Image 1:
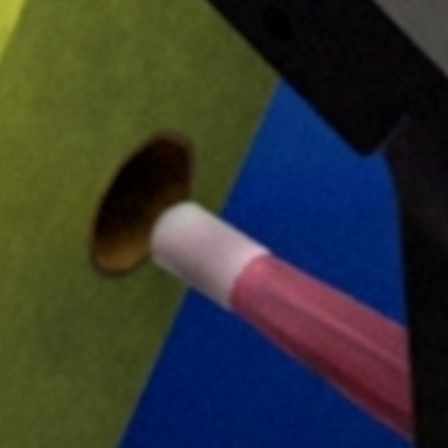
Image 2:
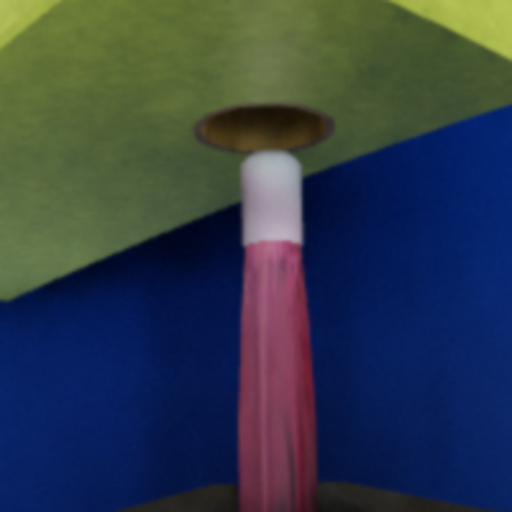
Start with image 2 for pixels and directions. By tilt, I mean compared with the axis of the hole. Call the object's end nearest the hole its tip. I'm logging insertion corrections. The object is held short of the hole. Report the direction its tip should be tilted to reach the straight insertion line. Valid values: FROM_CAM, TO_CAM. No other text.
FROM_CAM
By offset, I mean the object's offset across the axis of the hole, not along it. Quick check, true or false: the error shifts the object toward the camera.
False
